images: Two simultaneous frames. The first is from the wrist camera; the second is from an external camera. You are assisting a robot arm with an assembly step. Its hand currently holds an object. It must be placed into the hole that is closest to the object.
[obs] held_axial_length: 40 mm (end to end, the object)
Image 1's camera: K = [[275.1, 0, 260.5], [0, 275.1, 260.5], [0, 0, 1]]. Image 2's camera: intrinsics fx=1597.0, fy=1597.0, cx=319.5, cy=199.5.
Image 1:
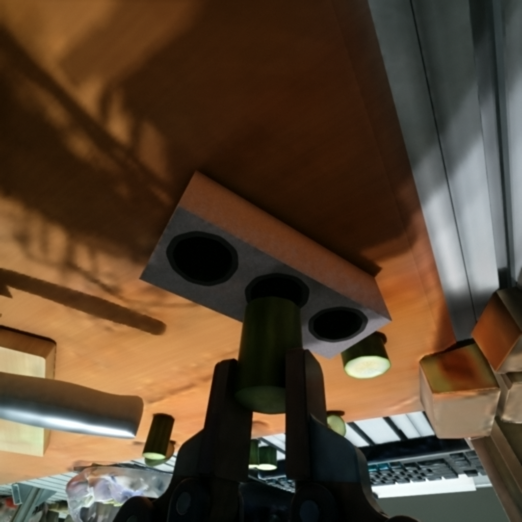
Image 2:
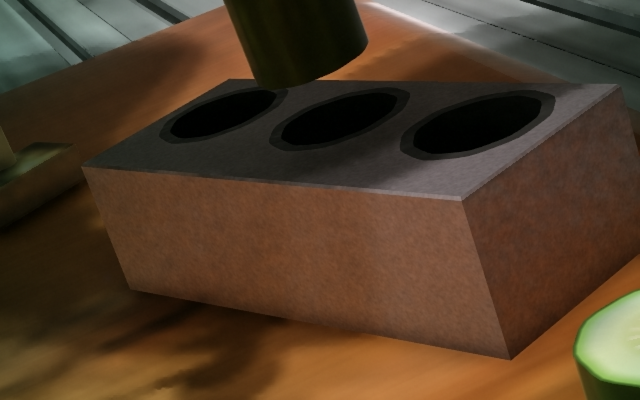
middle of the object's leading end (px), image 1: (272, 314)
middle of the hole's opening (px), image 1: (276, 296)
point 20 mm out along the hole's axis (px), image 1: (277, 327)
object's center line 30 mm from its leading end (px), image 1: (270, 375)
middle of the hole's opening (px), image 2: (338, 118)
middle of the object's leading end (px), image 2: (311, 62)
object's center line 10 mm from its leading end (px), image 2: (296, 22)
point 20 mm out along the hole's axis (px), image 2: (311, 37)
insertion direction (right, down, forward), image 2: [0.31, 0.89, 0.35]
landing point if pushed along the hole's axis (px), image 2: (330, 117)
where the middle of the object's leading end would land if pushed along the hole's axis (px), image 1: (272, 293)
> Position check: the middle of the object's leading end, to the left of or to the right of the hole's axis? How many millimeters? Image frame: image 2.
left, 1.7 mm
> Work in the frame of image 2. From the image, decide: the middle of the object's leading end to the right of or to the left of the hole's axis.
left
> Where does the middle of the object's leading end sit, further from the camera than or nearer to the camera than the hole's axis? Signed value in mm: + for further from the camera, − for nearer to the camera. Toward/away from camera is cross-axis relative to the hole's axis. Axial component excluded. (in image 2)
2.8
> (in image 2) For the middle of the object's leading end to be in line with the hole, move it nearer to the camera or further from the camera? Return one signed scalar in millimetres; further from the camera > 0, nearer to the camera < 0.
-2.8
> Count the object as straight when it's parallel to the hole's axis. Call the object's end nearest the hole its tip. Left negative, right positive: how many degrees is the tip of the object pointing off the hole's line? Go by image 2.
2°
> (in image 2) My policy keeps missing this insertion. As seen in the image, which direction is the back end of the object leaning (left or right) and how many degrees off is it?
Left, 2 degrees
